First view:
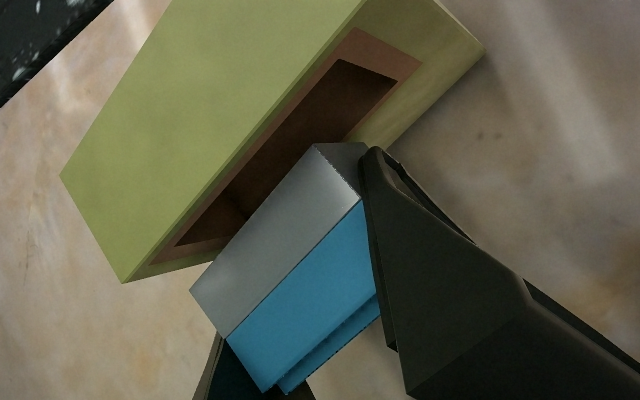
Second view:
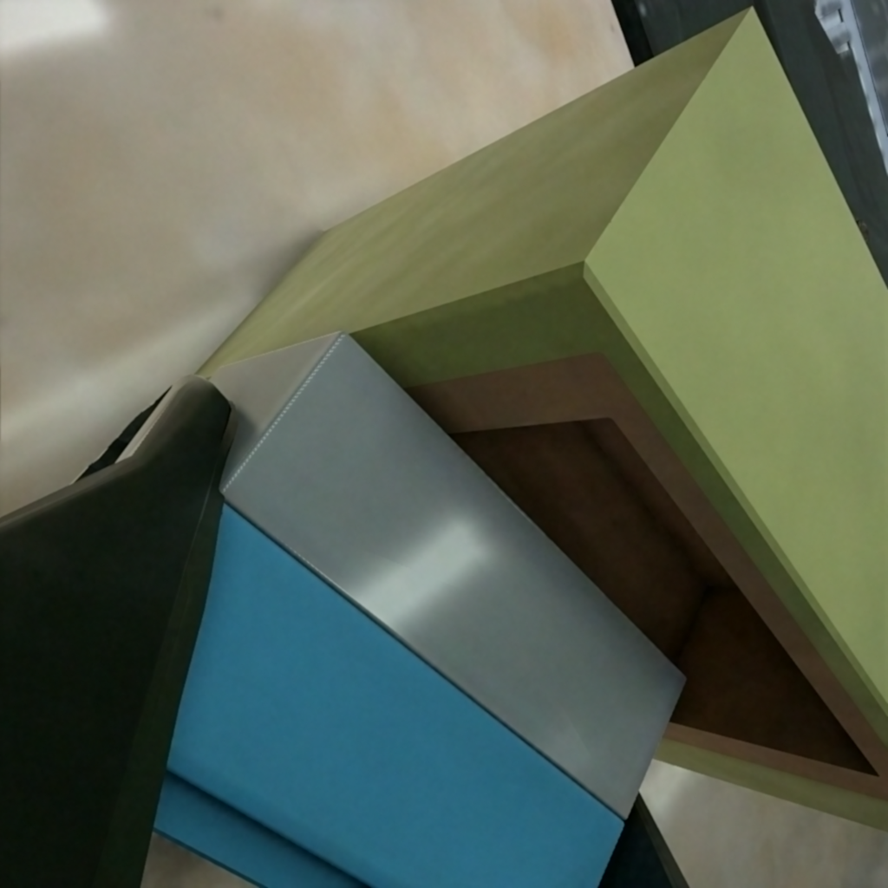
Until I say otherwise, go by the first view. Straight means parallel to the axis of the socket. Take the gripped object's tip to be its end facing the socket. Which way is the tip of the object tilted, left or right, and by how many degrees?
Left, 3 degrees

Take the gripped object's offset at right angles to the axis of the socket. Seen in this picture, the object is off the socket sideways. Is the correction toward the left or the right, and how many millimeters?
Toward the right, 11.4 mm

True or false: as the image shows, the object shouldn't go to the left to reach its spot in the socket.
True

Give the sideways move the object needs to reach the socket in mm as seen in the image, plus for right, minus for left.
+11.4 mm

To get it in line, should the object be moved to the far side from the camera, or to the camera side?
To the camera side, 22.1 mm.
